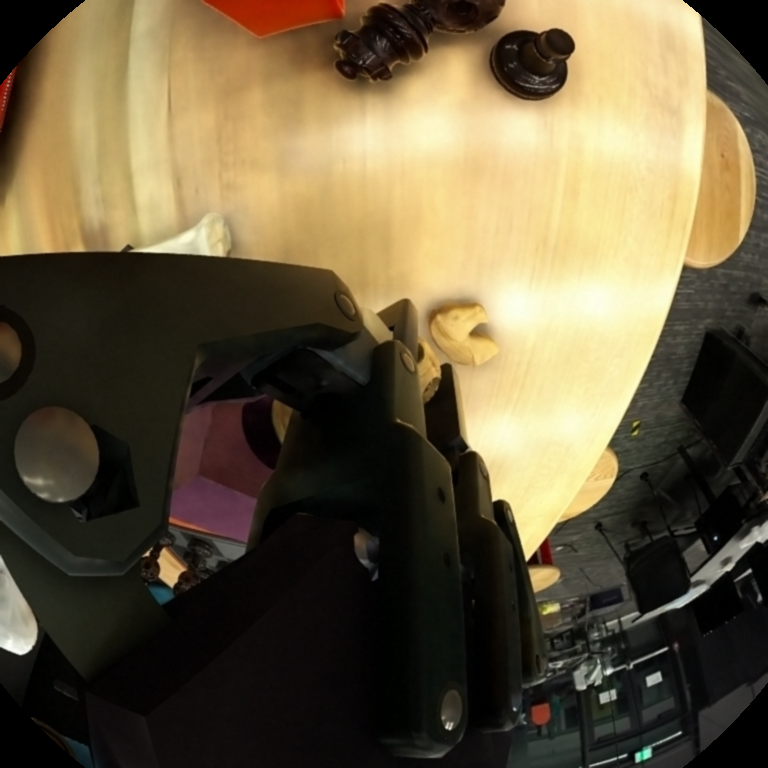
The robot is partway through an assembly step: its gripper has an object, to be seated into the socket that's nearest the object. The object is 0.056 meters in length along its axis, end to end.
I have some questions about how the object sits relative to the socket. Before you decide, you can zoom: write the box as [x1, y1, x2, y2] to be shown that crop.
[170, 270, 440, 540]
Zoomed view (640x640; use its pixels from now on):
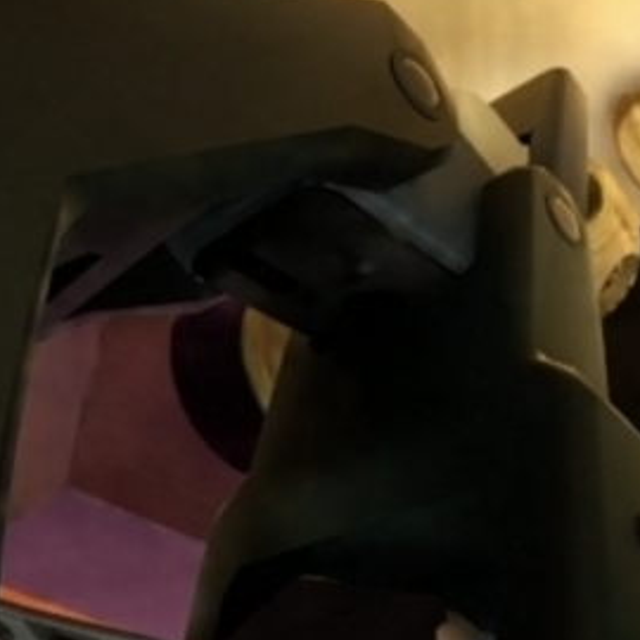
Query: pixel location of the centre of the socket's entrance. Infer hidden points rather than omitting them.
(260, 380)
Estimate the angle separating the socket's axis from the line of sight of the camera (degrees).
49
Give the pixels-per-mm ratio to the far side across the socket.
4.2
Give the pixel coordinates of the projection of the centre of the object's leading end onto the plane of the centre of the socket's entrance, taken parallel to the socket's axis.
(291, 387)
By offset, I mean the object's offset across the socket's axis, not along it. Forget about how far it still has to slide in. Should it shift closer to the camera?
Yes
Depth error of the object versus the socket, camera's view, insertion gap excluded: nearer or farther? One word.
farther
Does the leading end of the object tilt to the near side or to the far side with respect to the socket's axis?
near side
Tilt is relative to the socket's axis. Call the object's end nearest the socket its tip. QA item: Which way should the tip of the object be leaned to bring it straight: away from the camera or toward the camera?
The tip should be leaned 4° away from the camera.
